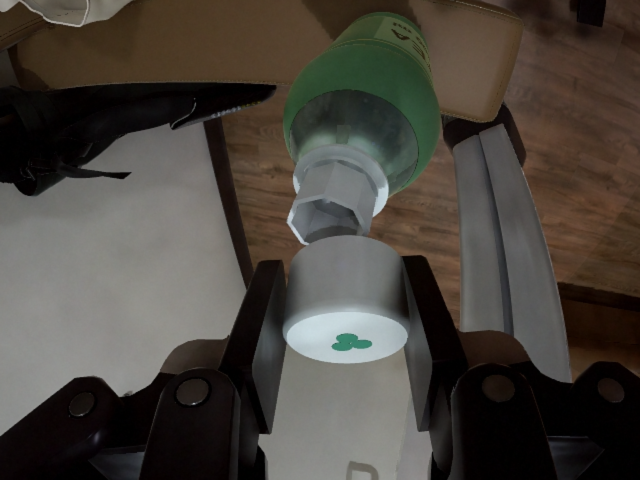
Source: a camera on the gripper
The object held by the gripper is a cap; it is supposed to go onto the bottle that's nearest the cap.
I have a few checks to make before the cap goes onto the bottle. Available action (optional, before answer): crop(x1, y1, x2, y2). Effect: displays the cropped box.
crop(280, 150, 500, 370)
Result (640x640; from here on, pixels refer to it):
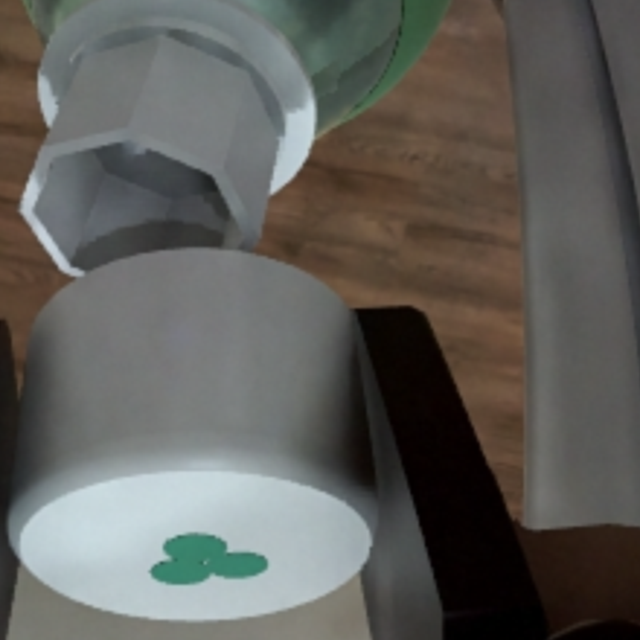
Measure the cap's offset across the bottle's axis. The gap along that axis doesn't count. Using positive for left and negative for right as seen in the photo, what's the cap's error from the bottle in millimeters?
-9 mm
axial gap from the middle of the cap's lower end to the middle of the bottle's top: 14 mm
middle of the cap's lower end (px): (194, 363)
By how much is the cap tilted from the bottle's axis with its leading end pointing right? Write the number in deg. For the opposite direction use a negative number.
-12
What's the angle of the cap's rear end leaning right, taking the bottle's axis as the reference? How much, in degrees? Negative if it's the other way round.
12
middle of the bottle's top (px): (136, 225)
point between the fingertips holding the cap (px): (192, 406)
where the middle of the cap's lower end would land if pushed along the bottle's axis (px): (224, 248)
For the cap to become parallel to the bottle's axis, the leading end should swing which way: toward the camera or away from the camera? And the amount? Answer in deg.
toward, 3°
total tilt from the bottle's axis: 12°
